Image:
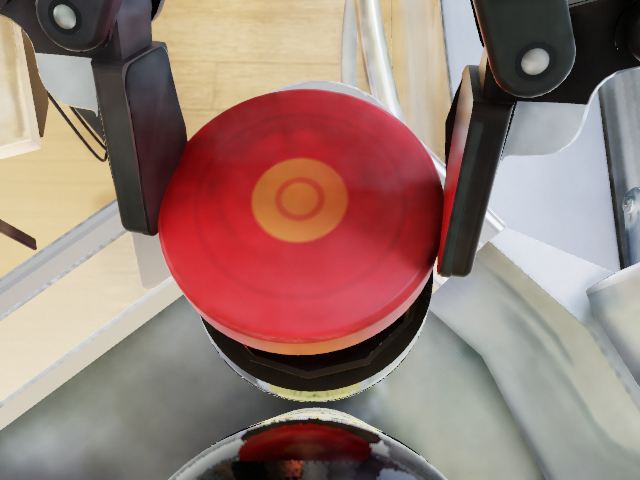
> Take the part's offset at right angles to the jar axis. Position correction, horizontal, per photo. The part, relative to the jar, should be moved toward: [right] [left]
Right
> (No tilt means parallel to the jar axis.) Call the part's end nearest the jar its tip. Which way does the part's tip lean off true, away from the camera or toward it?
Toward
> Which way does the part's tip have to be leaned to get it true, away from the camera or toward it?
Away
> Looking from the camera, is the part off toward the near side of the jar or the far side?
Far side
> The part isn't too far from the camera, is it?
Yes, it is.
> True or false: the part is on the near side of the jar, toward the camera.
False
